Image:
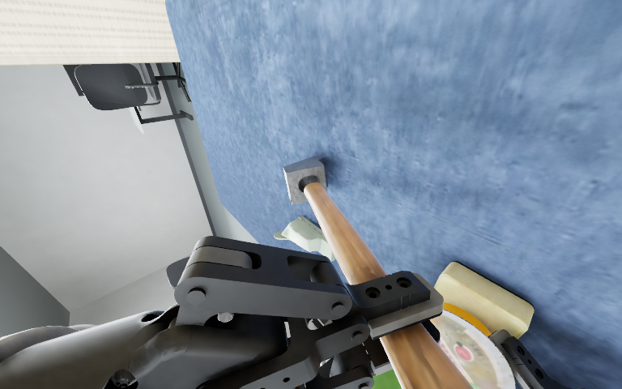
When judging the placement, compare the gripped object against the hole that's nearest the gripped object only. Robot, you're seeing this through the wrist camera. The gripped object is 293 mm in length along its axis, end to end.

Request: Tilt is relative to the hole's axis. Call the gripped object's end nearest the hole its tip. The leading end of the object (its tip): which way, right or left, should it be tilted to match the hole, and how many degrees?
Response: Left, 2°

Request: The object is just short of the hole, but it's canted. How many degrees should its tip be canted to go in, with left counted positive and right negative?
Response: +2°
